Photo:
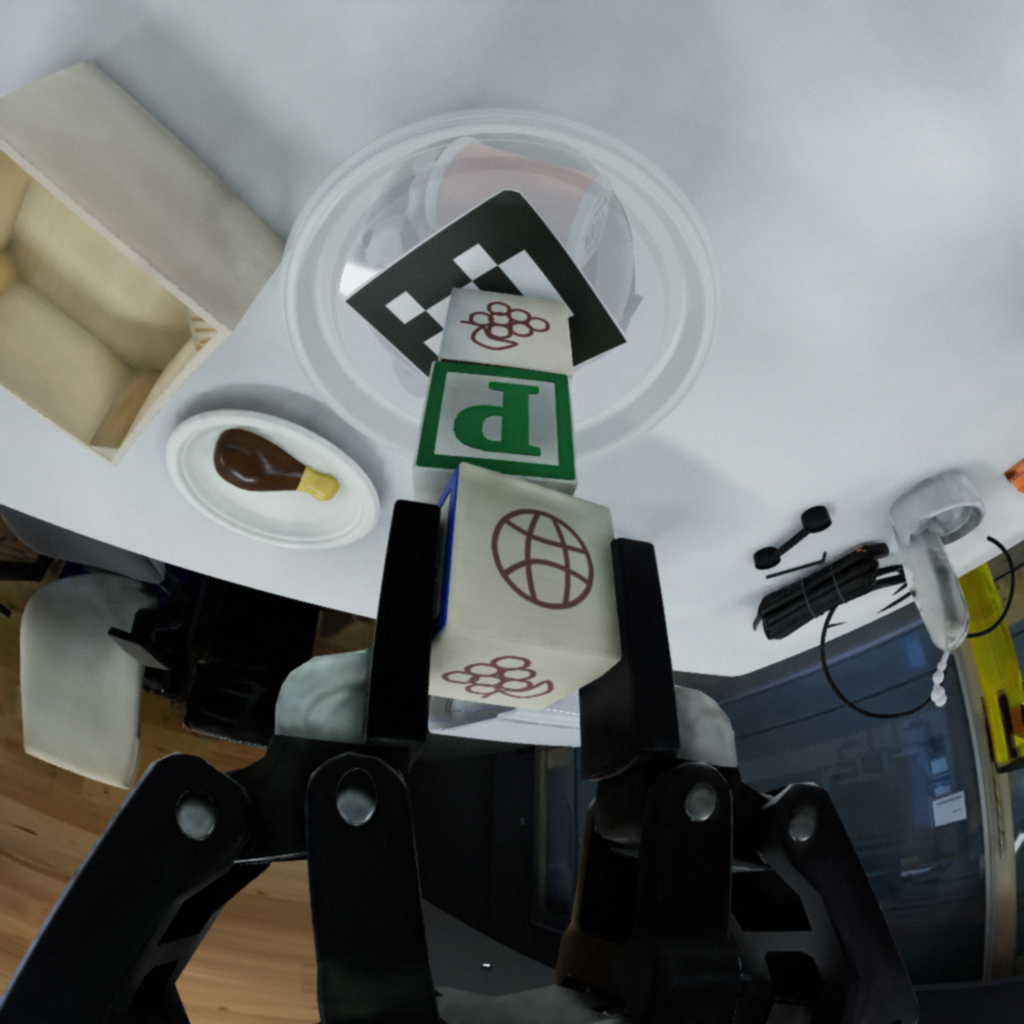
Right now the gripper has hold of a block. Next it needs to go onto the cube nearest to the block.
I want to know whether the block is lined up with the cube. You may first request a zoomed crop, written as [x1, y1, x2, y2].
[350, 370, 740, 760]
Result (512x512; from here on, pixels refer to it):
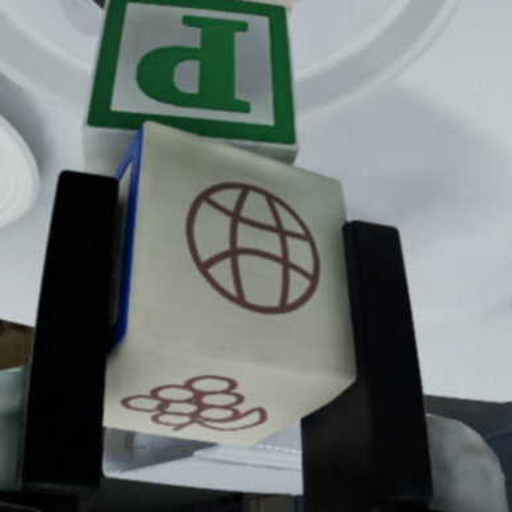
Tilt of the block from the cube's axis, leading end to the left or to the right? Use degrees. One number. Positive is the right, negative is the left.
-1.0
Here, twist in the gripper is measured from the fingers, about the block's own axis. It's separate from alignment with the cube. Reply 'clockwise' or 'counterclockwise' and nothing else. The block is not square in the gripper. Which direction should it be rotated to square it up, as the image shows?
counterclockwise
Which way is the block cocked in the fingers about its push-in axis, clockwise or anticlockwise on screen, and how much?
clockwise, 10.6°
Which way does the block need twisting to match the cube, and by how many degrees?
Counterclockwise, 17.9°
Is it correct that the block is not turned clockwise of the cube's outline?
No
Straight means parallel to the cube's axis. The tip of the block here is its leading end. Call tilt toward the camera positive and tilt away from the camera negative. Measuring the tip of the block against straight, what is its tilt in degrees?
-5.0°
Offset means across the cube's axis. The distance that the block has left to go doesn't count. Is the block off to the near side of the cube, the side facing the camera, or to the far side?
near
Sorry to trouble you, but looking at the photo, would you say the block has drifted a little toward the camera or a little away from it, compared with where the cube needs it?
toward
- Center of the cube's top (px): [182, 197]
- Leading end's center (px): [203, 210]
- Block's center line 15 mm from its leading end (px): [202, 302]
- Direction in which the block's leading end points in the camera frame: [0.00, -0.78, 0.62]
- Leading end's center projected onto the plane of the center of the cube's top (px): [204, 191]
